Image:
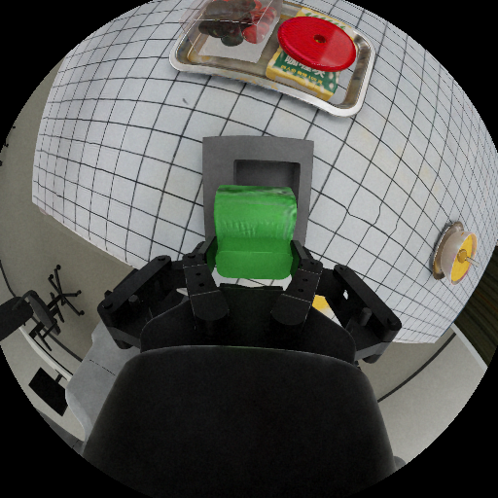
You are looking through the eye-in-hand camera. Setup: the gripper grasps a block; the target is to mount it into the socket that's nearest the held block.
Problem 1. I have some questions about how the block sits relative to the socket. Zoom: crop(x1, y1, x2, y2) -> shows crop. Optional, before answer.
crop(180, 100, 360, 280)
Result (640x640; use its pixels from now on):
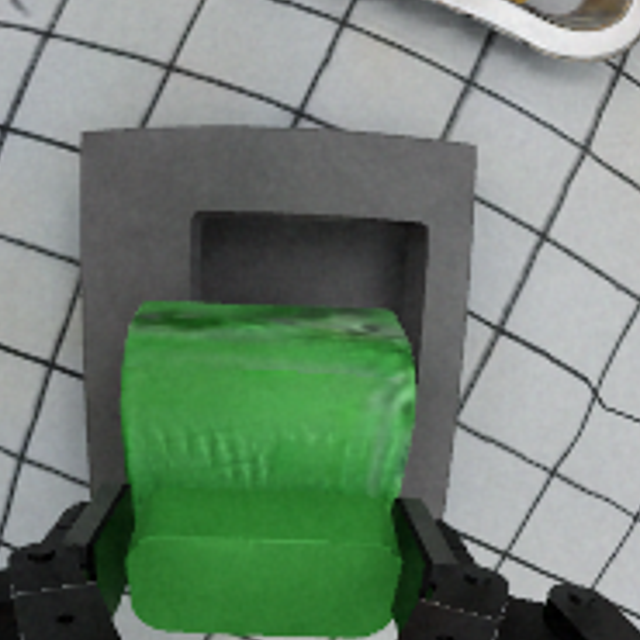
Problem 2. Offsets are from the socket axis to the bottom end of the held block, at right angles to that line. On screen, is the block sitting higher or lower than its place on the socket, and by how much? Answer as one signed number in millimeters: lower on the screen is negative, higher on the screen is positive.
-21.3 mm
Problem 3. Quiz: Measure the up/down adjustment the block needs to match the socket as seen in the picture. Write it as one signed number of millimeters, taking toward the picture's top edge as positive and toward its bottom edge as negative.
+21.3 mm
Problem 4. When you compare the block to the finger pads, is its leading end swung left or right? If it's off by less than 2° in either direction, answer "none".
none
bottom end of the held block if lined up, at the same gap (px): (310, 336)
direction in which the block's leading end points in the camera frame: [0.04, -0.60, 0.80]
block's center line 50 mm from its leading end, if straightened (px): (260, 471)
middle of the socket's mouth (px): (306, 329)
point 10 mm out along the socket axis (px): (308, 332)
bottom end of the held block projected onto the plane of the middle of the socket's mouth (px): (263, 399)
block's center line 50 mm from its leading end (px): (258, 521)
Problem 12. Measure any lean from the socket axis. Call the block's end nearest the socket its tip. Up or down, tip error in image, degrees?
Up 13°
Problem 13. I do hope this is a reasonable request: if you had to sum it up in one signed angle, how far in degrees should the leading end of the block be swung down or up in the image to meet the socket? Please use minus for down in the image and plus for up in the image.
-13°
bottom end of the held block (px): (262, 413)
